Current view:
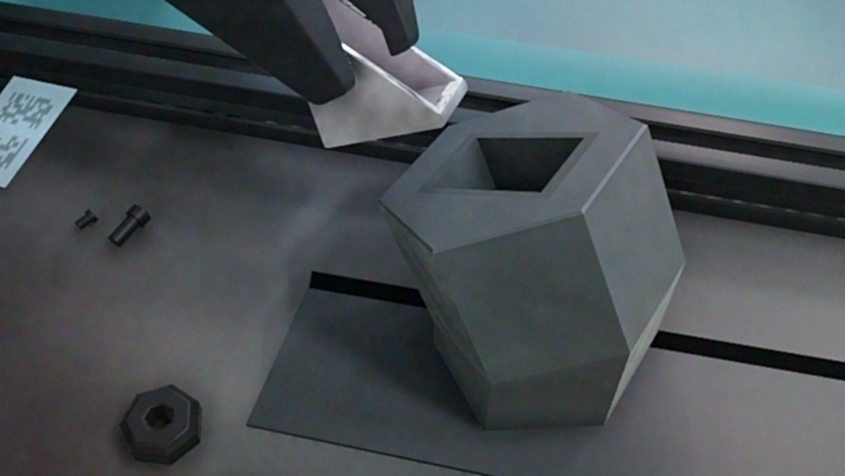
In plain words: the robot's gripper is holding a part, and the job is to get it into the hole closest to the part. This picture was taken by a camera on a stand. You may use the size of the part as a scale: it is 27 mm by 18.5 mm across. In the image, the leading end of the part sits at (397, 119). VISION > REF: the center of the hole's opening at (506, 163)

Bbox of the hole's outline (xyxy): [430, 137, 584, 192]
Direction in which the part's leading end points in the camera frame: [0.29, 0.86, 0.42]
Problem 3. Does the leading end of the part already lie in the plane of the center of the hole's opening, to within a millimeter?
No
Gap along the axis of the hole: 15.7 mm
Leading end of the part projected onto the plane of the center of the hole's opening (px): (424, 180)
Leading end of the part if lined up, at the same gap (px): (482, 99)
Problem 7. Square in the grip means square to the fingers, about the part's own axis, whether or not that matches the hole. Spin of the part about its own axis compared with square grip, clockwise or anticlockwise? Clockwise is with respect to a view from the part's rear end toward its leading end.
Anticlockwise
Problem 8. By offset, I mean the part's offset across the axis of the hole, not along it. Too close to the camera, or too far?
Too far.
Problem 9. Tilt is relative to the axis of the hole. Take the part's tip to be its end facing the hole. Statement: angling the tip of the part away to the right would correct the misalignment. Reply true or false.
true
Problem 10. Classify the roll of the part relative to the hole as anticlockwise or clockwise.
Anticlockwise
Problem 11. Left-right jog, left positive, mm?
-17.7 mm
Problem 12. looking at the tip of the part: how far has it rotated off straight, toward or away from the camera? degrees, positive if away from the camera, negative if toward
-6°
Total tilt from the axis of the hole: 7 degrees
